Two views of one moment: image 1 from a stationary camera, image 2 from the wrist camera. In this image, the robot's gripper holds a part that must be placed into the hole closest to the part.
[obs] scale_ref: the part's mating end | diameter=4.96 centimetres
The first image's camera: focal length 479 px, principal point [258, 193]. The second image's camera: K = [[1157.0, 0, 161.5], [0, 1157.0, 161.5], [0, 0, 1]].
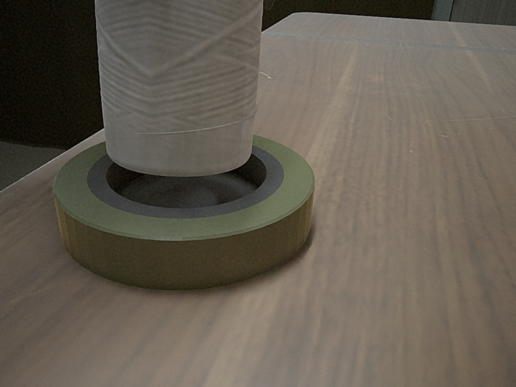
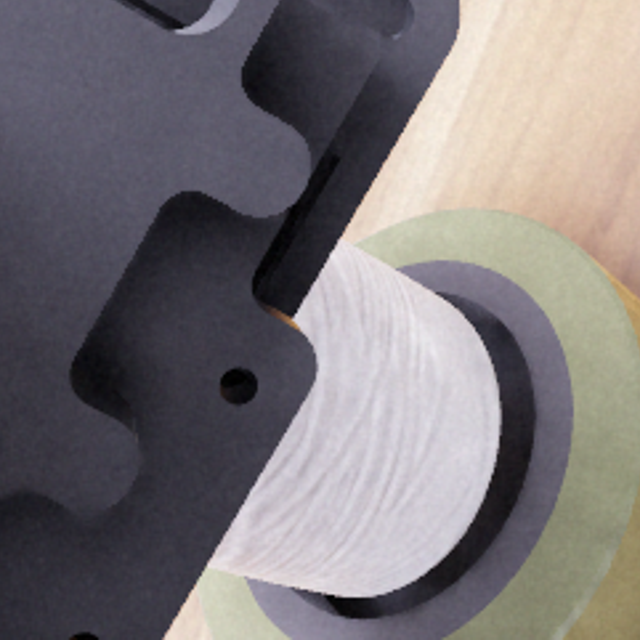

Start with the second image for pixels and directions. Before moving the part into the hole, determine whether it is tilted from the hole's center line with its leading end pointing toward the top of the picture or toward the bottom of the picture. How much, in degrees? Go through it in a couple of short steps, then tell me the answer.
Leading end at [380, 439]
10 mm back along its center line: [337, 422]
If it were straight, that would be at [339, 414]
The difference has a component of 8.4 px toward the bottom of the picture
At about 6.55 px/mm, that's 8.4 / 6.55 = 1.3 mm
Its rear end leans asin(1.3 / 10) = 7° that way, so its leading end points toward the top of the picture
Final answer: 7° up

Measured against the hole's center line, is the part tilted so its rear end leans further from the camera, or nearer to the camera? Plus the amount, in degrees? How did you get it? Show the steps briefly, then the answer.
If it were straight, the part would be seen about 45° from end-on
It's seen about 43° from end-on
Its rear end leans 45 - 43 = 2° nearer to the camera, so its leading end points further from the camera
Final answer: 2° nearer

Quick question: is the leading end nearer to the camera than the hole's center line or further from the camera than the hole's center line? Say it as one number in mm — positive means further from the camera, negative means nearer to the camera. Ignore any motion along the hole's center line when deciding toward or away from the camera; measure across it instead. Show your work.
The second image: leading end at [380, 439], hole at [384, 444]
The first image: leading end at [180, 158], hole at [188, 169]
Let g be the gap along the axis, d the offset away from the second image's camera, and s the offset downward in the second image
s ≈ -0.3 mm
In the second image it looks 0.9 mm out along the axis: 0.7 g + 0.71 d = 0.9
In the first image it looks 4.1 mm out along the axis: 0.91 g - 0.24 d + 0.34 s = 4.1
Solving: g = 3.9 mm, d = -2.6 mm
Final answer: -2.6
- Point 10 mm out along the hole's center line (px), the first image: [187, 142]
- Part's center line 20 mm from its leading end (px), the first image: [180, 100]
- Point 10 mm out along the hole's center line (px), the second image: [344, 420]
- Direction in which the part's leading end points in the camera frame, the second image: [0.76, 0.39, 0.53]
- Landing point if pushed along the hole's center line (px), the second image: [395, 449]
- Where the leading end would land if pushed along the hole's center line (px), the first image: [181, 168]
